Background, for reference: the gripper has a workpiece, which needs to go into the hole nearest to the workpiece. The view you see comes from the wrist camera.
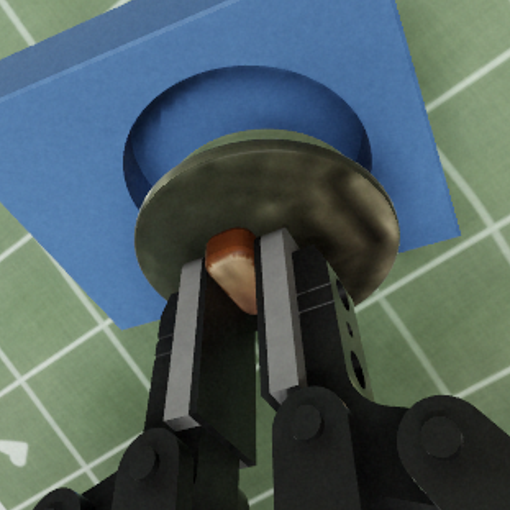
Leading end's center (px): (264, 210)
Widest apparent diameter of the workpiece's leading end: 202 px
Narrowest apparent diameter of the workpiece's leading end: 148 px
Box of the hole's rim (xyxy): [122, 66, 371, 258]
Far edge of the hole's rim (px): (251, 258)
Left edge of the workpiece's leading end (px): (164, 213)
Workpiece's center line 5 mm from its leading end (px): (264, 224)
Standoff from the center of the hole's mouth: 10.3 mm
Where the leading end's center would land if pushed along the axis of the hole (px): (262, 182)
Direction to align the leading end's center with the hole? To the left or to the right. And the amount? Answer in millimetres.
Left, 3.9 mm
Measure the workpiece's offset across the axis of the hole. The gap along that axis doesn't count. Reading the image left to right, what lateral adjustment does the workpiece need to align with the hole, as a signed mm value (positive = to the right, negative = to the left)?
-3.9 mm
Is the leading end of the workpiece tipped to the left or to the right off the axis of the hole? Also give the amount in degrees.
Right, 0.5°
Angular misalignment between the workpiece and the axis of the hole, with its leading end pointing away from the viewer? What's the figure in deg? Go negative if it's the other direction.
-0.1
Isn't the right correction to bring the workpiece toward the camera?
Yes
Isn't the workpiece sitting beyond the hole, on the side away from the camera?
Yes
